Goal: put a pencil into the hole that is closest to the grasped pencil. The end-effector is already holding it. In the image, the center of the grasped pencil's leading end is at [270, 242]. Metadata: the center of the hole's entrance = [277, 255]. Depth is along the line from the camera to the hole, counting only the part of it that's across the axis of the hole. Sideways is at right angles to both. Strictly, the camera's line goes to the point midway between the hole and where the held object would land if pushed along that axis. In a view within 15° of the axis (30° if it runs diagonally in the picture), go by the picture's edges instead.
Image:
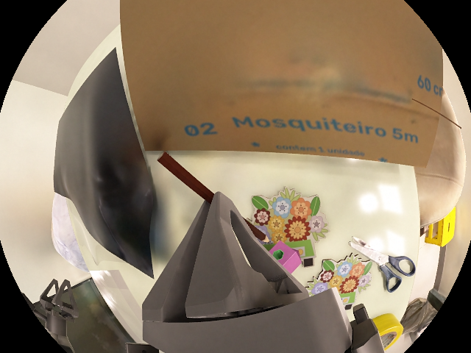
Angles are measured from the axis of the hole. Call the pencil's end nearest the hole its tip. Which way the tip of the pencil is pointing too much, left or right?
It points too much to the right.
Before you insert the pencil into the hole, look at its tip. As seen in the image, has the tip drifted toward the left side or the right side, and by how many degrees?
The right side, 10 degrees
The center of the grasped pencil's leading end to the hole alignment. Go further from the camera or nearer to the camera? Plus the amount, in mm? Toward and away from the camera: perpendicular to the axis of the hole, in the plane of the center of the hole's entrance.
3.9 mm nearer
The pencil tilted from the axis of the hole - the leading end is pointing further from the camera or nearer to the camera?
Further
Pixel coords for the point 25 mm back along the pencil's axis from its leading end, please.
[256, 232]
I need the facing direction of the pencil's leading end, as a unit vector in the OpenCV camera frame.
[0.60, 0.61, 0.52]
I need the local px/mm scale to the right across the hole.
1.0
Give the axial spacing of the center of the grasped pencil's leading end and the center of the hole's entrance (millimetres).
20.8
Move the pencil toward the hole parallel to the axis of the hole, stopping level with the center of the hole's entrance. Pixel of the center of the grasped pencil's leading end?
[276, 251]
